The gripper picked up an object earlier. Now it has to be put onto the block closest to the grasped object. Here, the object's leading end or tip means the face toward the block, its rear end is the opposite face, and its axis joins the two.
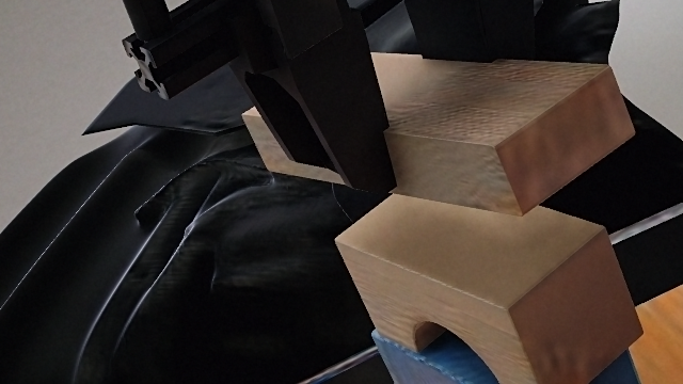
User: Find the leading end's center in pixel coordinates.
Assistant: (434, 155)
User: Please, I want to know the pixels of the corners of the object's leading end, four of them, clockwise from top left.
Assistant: (267, 171), (366, 107), (638, 135), (524, 217)
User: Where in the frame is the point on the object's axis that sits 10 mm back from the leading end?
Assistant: (415, 111)
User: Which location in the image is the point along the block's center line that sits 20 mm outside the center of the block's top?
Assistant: (430, 157)
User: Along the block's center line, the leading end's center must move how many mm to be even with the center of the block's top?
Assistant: 29.4 mm
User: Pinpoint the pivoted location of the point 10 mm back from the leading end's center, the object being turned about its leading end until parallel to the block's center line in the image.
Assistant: (417, 113)
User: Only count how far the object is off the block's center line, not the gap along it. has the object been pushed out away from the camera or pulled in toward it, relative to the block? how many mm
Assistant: pulled in toward the camera, 17.2 mm
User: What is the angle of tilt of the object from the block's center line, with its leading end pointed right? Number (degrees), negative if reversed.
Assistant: 0
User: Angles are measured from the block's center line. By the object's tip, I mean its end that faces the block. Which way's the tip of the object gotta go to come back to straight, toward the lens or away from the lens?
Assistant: Away
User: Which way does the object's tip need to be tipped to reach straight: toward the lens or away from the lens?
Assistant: Away from the lens, by 8°.
